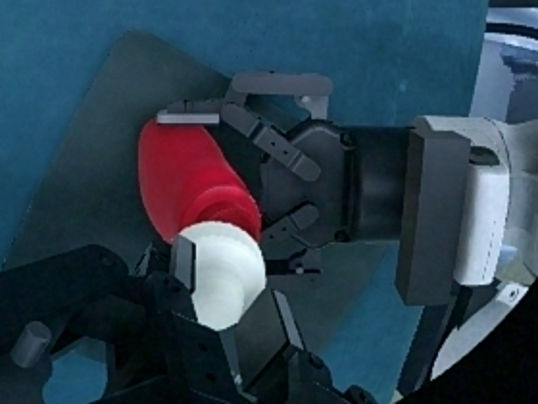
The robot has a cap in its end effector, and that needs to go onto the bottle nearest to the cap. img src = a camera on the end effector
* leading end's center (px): (212, 268)
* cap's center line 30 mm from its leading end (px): (214, 309)
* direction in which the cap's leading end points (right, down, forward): [-0.01, -0.28, 0.96]
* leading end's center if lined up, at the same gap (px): (262, 276)
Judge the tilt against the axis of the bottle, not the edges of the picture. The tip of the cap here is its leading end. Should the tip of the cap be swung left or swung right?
It should be swung left.
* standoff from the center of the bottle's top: 41.0 mm
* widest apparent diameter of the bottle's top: 65 px
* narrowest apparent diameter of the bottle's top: 57 px
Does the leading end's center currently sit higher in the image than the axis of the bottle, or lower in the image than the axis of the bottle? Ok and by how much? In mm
higher, 6.2 mm
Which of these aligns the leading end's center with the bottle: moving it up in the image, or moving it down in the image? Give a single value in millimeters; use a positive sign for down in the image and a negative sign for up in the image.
+6.2
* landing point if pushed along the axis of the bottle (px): (187, 231)
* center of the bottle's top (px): (229, 239)
